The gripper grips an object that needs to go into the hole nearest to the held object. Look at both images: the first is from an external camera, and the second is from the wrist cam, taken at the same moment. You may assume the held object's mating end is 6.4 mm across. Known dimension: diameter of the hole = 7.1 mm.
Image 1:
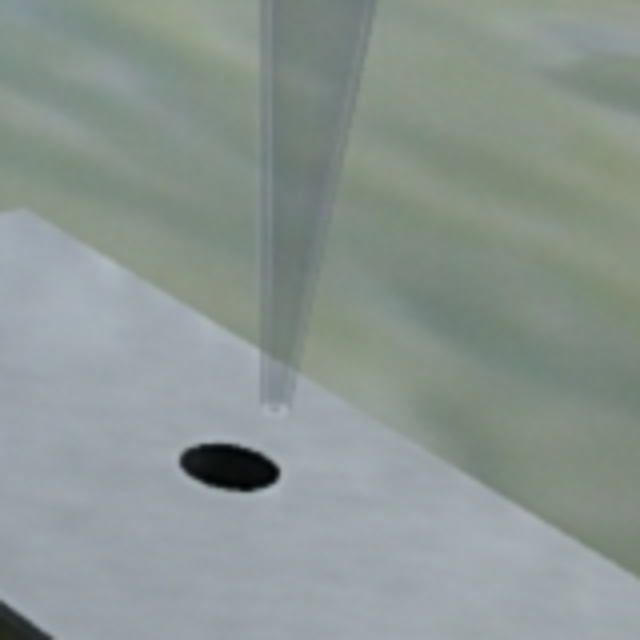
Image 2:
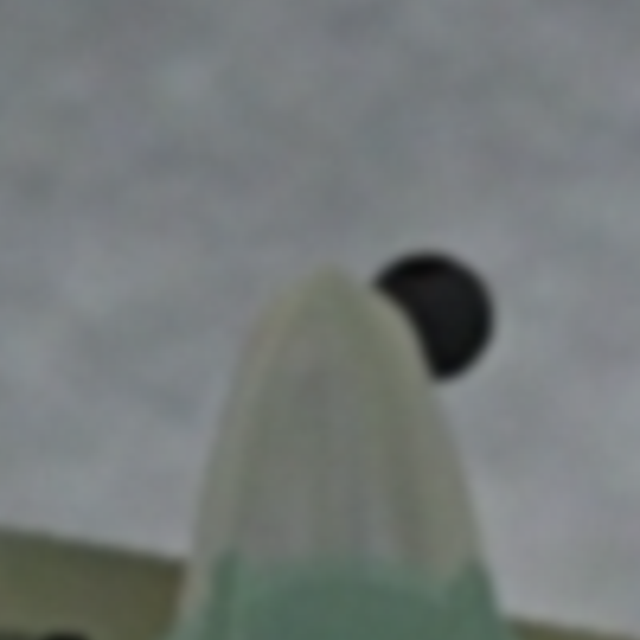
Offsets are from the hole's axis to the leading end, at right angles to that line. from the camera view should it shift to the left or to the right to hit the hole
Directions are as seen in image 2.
to the right
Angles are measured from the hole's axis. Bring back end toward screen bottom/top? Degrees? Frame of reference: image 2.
Toward screen bottom, 7°
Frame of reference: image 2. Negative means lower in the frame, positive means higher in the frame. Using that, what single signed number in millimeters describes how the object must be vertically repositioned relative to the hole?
-3.9 mm
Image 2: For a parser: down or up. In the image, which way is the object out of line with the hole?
up
